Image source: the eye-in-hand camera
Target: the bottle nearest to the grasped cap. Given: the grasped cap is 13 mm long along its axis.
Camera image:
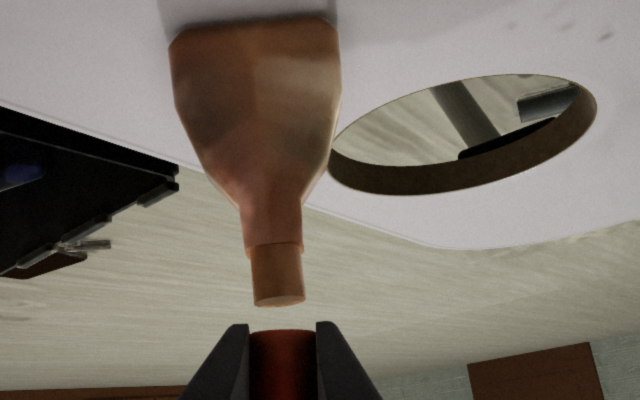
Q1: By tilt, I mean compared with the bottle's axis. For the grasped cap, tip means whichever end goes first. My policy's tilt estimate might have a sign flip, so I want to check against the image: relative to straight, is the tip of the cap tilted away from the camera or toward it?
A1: The tip is tilted toward the camera.
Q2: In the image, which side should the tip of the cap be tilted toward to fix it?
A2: Left
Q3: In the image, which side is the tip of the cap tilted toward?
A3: Right
